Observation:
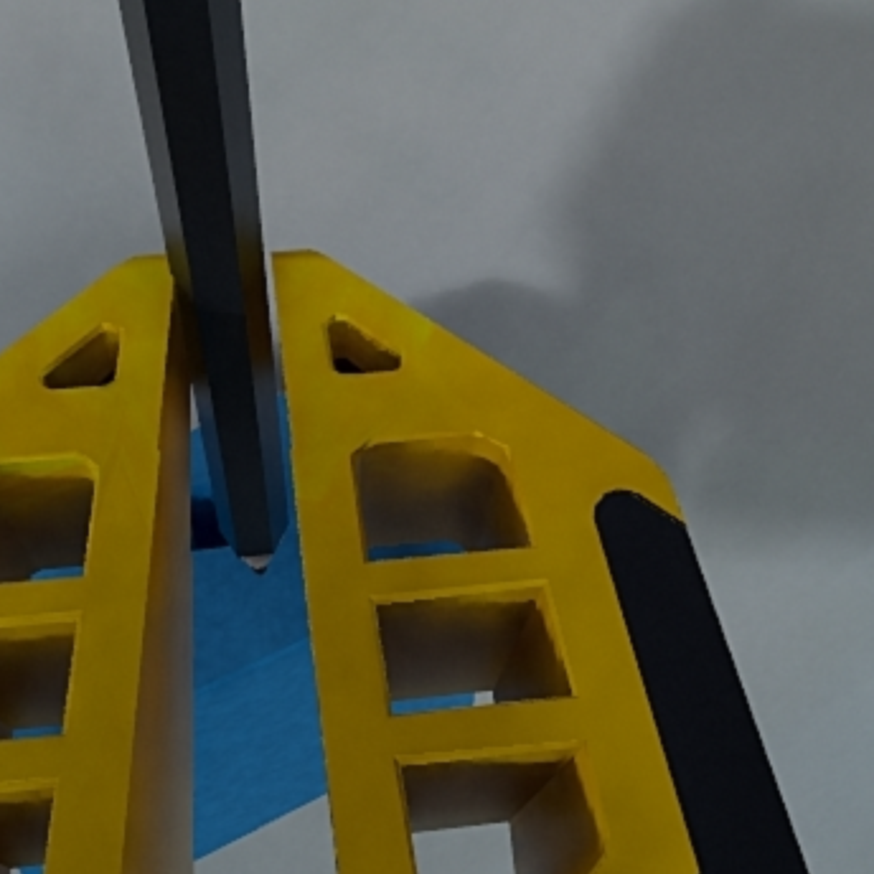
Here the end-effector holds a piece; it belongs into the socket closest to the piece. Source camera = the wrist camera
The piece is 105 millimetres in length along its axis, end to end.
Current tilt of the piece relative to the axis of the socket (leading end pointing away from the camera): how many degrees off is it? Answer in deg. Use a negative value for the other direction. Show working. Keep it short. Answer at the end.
If it were straight, the piece would be seen about 28° from end-on
It's seen about 20° from end-on
Its tail end leans 28 - 20 = 8° toward the camera, so its leading end points away from the camera
=> +8

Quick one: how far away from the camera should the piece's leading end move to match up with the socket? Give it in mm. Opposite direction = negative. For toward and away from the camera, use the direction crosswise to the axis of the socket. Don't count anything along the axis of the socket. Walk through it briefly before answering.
Leading end at [260, 570], socket at [206, 515]
Gap along the axis ≈ 5.4 mm
Pushed straight in, it lands at [263, 592]
Its miss has a component of 85.9 px toward the camera
Scale that way ≈ 7.62 px/mm
Offset = 85.9 / 7.62 = 11.3 mm
=> +11.3

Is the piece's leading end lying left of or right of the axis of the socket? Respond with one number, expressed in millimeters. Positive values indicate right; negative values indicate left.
+5.3
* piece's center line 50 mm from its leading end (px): [231, 365]
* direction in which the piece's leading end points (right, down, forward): [-0.05, 0.60, 0.80]
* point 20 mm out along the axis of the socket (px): [192, 424]
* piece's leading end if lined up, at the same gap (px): [203, 492]
